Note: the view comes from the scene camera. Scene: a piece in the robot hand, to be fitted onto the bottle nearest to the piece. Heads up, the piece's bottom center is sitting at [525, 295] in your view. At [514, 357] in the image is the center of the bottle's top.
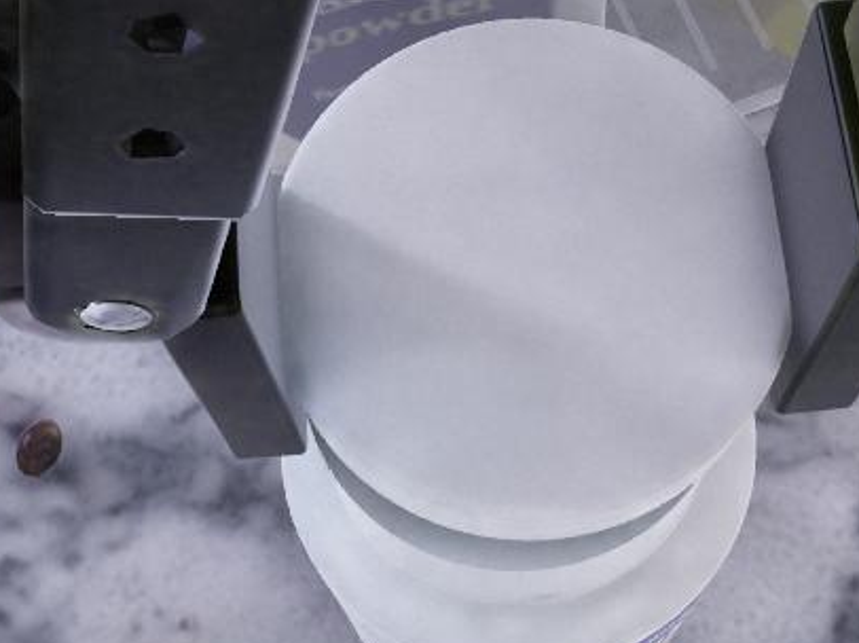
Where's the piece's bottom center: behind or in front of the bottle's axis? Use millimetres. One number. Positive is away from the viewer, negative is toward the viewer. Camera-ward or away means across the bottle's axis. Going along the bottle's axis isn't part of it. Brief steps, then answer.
Bottom at [525, 295], bottle at [514, 357]
Gap along the axis ≈ 2.2 mm
Pushed straight on, it lands at [525, 303]
Its miss has a component of 54.1 px away from the viewer
Scale that way ≈ 9.89 px/mm
Offset = 54.1 / 9.89 = 5.5 mm
Answer: 5.5
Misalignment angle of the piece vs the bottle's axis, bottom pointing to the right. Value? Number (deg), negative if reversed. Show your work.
Bottom at [525, 295]
10 mm back along its center line: [529, 257]
If it were straight, that would be at [526, 252]
The difference has a component of 3.5 px to the right
At about 11.49 px/mm, that's 3.5 / 11.49 = 0.3 mm
Its tail end leans asin(0.3 / 10) = 2° that way, so its bottom points to the left
Answer: -2
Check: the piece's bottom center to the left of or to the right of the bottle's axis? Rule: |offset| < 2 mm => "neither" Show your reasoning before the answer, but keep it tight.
Bottom at [525, 295], bottle at [514, 357]
Gap along the axis ≈ 2.2 mm
Pushed straight on, it lands at [525, 303]
Its miss has a component of 10.6 px to the right
Scale that way ≈ 10.6 px/mm
Offset = 10.6 / 10.6 = 1.0 mm
Answer: neither
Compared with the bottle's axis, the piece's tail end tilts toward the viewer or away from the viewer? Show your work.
If it were straight, the piece would be seen about 22° from end-on
It's seen about 19° from end-on
Its tail end leans 22 - 19 = 3° toward the viewer, so its bottom points away from the viewer
Answer: Toward
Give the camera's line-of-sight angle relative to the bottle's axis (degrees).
19
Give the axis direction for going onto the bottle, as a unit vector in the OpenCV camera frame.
[0.09, 0.30, 0.95]
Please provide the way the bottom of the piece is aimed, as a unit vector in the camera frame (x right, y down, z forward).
[0.06, 0.26, 0.96]
